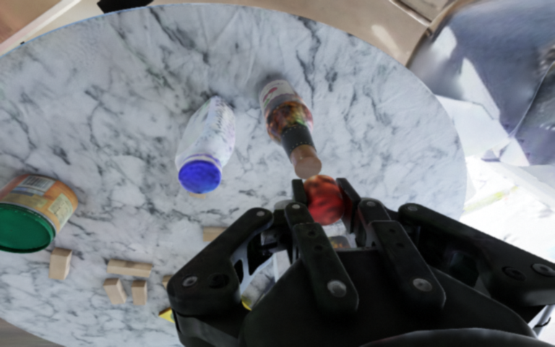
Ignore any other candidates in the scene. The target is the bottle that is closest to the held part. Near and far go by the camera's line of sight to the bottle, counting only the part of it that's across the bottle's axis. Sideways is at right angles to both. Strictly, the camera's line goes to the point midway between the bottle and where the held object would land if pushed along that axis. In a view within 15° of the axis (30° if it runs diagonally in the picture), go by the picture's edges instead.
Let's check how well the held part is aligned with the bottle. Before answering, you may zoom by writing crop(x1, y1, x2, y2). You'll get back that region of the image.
crop(280, 120, 380, 220)
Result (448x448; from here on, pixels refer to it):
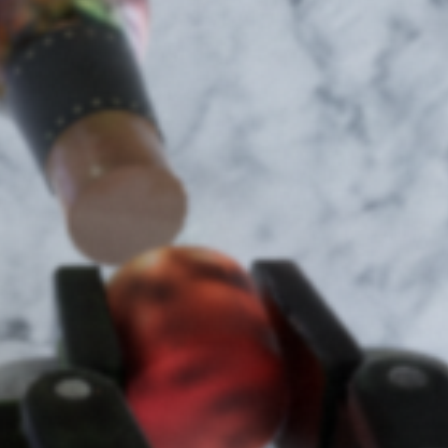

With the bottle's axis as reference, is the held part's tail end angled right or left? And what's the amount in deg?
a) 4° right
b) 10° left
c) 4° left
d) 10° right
c

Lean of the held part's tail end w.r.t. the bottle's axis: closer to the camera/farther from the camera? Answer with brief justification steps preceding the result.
Leading end at (174, 315)
20 mm back along its center line: (201, 405)
If it were straight, that would be at (214, 410)
The difference has a component of 8.8 px closer to the camera
At about 4.98 px/mm, that's 8.8 / 4.98 = 1.8 mm
Its tail end leans asin(1.8 / 20) = 5° that way, so its leading end points farther from the camera
=> Closer
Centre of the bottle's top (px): (128, 217)
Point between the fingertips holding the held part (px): (167, 316)
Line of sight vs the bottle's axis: 38°
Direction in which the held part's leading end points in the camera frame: [-0.04, -0.55, 0.84]
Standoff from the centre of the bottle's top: 26.0 mm
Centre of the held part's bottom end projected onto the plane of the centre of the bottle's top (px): (132, 217)
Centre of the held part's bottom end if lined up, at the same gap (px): (170, 316)
